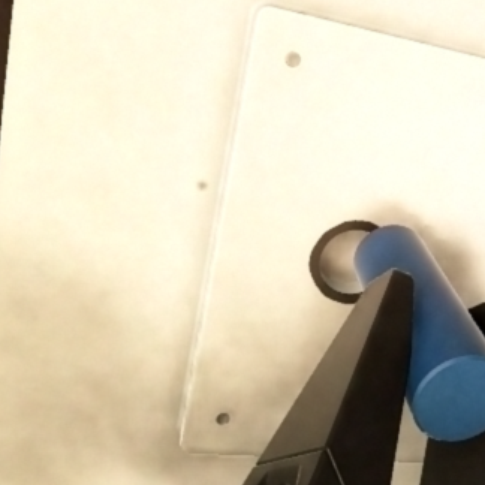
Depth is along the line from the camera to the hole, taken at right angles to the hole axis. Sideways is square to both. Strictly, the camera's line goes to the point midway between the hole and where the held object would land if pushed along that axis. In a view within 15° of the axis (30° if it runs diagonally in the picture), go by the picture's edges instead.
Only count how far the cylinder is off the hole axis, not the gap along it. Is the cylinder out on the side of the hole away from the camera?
No

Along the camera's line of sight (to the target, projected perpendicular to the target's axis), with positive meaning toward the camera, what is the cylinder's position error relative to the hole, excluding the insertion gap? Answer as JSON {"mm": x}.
{"mm": 5.7}

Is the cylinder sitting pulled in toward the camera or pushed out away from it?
Pulled in toward the camera, 5.7 mm.

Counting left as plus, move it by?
7.7 mm

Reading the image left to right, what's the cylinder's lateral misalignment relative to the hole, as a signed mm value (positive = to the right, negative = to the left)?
+7.7 mm

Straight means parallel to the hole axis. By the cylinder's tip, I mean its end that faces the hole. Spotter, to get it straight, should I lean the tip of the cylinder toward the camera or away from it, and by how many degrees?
Away from the camera, 5°
